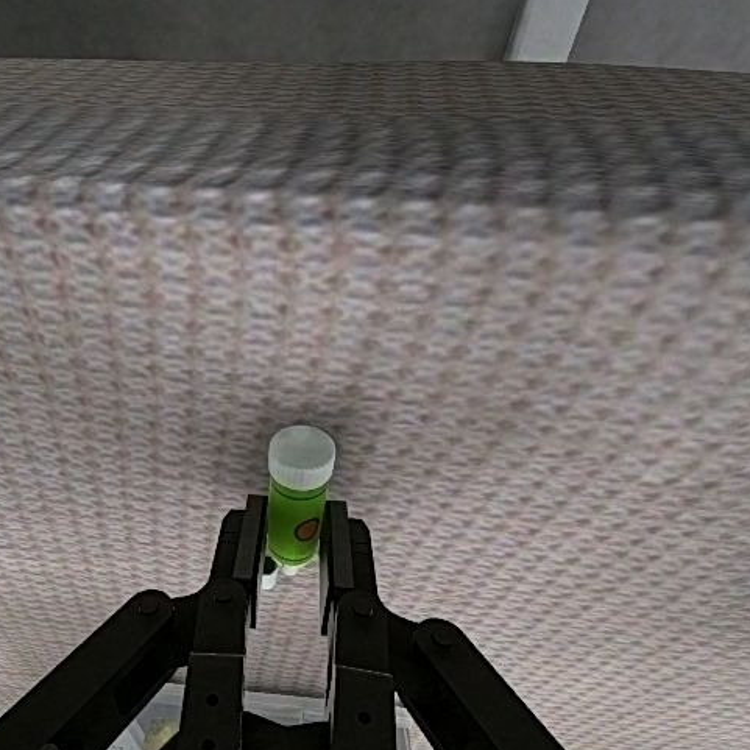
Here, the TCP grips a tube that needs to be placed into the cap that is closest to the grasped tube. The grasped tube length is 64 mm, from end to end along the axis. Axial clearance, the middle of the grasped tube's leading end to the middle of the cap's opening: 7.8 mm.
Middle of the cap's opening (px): (265, 565)
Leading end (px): (289, 568)
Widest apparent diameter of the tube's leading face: 17 px
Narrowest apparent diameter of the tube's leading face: 15 px
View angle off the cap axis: 32.0°
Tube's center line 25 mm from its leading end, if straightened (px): (293, 528)

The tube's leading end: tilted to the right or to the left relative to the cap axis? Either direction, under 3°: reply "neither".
neither

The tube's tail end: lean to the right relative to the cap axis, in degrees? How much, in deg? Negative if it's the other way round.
+0.6

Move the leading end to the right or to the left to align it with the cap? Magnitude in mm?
9 mm left

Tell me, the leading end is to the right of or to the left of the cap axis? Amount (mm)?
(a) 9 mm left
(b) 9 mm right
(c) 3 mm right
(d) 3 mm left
b

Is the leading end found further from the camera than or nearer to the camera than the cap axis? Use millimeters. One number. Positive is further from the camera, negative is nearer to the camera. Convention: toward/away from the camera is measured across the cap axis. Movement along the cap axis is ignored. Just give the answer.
-5

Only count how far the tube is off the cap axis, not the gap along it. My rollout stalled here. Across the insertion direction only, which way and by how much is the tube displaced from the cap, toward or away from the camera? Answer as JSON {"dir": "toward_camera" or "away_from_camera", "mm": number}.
{"dir": "toward_camera", "mm": 5}
